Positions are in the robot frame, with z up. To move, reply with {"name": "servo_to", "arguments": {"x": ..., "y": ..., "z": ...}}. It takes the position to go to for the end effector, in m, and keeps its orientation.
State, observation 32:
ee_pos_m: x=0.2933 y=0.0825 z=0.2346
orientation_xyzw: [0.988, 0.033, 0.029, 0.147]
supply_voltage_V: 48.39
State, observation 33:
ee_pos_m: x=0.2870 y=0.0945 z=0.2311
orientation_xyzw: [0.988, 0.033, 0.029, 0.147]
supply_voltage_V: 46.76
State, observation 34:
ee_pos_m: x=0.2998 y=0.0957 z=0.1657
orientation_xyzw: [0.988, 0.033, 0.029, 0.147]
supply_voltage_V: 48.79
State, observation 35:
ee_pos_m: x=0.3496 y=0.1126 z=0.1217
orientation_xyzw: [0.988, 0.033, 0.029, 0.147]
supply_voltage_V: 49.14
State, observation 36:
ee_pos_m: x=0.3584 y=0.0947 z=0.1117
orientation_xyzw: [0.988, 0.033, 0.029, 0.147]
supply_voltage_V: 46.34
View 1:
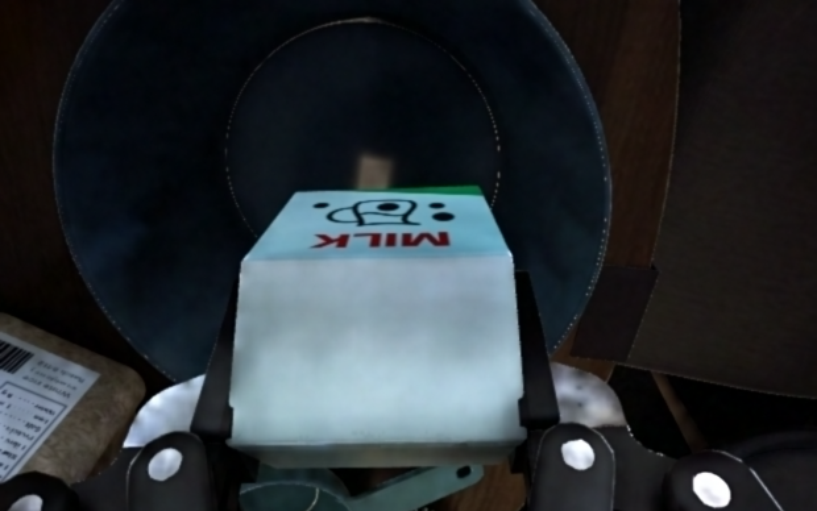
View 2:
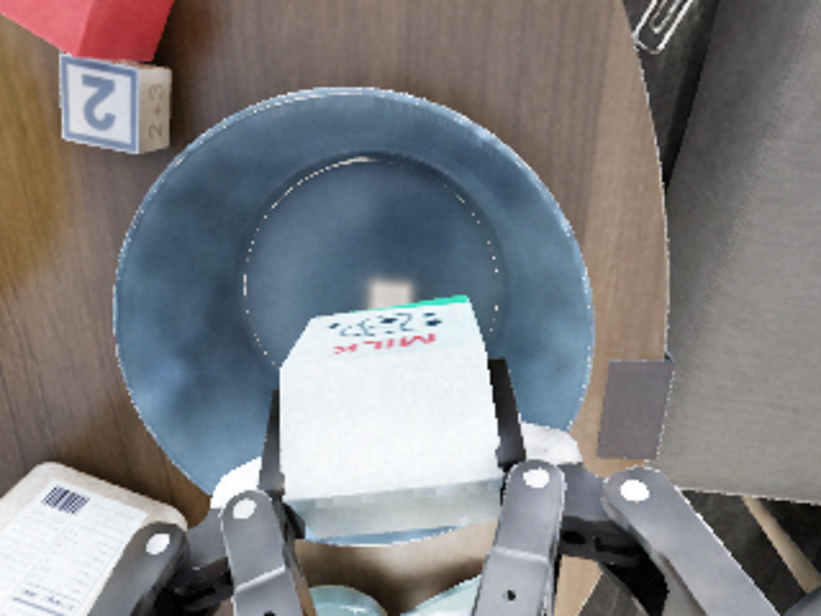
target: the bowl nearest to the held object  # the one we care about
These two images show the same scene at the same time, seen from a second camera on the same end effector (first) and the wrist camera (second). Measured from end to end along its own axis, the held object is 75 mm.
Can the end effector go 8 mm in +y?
{"name": "servo_to", "arguments": {"x": 0.3584, "y": 0.1027, "z": 0.1117}}
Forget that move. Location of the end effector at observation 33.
x=0.2870 y=0.0945 z=0.2311
